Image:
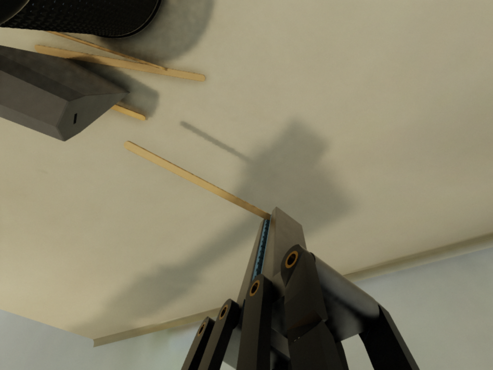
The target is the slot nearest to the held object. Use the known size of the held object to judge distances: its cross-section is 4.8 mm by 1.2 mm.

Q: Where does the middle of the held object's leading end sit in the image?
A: (124, 143)

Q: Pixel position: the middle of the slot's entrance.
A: (75, 118)

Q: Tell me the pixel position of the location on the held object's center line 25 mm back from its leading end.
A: (168, 165)

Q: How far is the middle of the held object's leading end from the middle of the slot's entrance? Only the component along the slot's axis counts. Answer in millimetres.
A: 22 mm

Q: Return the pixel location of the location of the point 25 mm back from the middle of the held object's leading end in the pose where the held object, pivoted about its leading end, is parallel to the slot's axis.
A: (170, 162)

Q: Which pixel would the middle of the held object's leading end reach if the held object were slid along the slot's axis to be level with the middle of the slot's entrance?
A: (75, 122)

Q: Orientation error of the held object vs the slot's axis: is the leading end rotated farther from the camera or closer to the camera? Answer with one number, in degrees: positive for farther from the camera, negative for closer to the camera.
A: 4

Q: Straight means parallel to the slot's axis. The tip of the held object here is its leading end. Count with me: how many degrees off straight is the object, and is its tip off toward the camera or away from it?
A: 4 degrees, away from the camera.

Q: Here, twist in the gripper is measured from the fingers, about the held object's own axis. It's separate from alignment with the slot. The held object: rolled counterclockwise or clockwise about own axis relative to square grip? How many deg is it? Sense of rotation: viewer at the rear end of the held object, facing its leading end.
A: Can't tell exactly from this view: probably between 35° clockwise and 10° counterclockwise. A closer look or another angle would help.

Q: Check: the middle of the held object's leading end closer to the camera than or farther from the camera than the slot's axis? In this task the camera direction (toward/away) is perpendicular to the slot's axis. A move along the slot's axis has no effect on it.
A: Farther

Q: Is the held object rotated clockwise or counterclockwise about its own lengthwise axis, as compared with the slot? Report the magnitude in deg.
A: Unclear from this view: somewhere between 25° clockwise and 20° counterclockwise. A closer look or another angle would help.

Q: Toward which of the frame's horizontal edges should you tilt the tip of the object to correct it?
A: Toward the bottom edge

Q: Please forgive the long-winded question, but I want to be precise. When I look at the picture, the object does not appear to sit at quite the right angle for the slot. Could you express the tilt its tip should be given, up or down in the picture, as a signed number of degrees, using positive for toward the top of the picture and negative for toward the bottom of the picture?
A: -5°

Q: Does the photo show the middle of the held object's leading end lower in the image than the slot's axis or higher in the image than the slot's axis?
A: Lower
